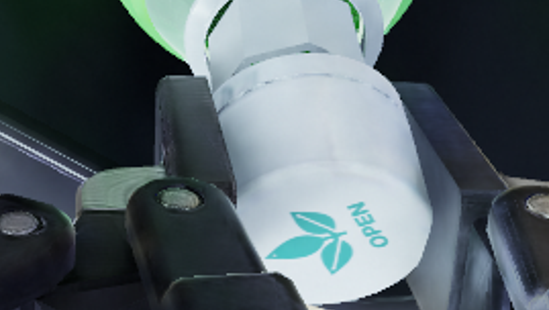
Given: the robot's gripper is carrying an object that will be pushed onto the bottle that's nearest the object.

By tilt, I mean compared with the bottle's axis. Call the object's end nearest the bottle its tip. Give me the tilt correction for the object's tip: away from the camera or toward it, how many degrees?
Away from the camera, 7°
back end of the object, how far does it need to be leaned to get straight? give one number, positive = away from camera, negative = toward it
-7°
